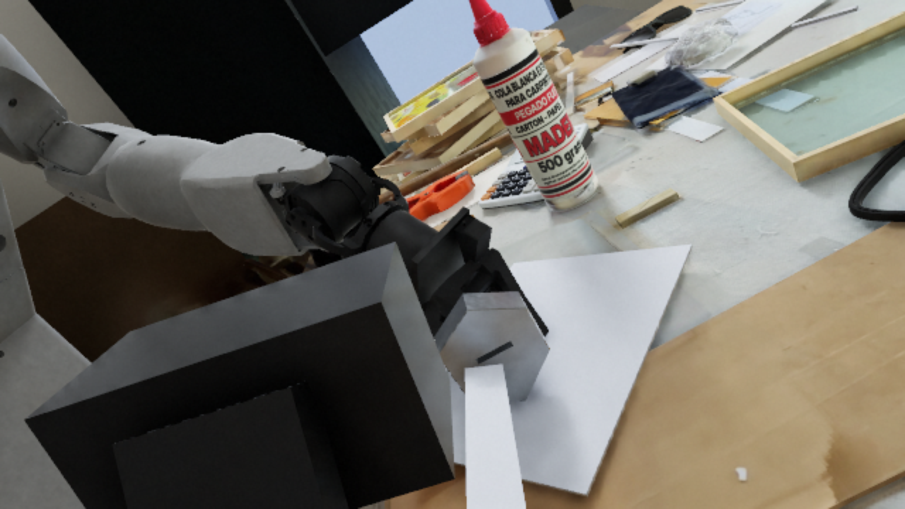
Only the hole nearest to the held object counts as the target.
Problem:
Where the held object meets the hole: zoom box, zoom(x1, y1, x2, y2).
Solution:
zoom(380, 300, 550, 470)
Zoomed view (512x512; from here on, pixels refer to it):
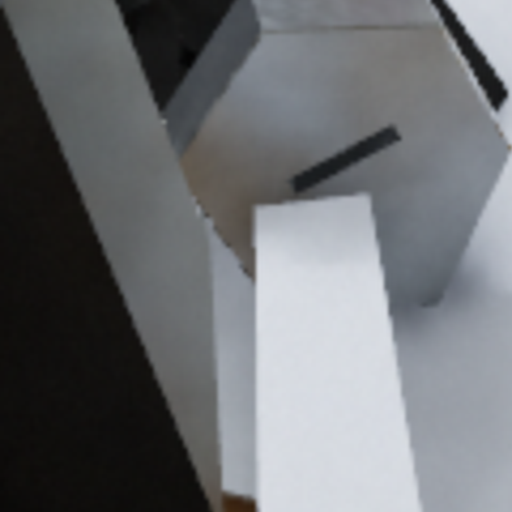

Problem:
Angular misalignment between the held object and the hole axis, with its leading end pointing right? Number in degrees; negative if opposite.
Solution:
5

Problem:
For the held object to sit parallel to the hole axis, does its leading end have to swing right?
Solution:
no

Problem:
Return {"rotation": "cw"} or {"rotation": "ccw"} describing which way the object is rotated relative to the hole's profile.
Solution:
{"rotation": "cw"}

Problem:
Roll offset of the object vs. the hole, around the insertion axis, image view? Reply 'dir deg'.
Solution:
cw 22

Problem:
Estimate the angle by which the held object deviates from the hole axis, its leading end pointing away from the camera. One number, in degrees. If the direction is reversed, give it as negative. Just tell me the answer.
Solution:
11

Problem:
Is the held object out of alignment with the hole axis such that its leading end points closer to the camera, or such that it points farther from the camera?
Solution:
farther
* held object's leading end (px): [312, 205]
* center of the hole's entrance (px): [344, 159]
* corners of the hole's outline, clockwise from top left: [286, 180], [392, 124], [401, 139], [296, 194]
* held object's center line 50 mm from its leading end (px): [323, 334]
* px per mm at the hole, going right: 4.7
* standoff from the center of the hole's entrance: 13.1 mm
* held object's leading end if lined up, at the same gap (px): [355, 195]
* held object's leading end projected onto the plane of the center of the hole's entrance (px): [302, 169]
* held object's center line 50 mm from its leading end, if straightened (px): [358, 369]
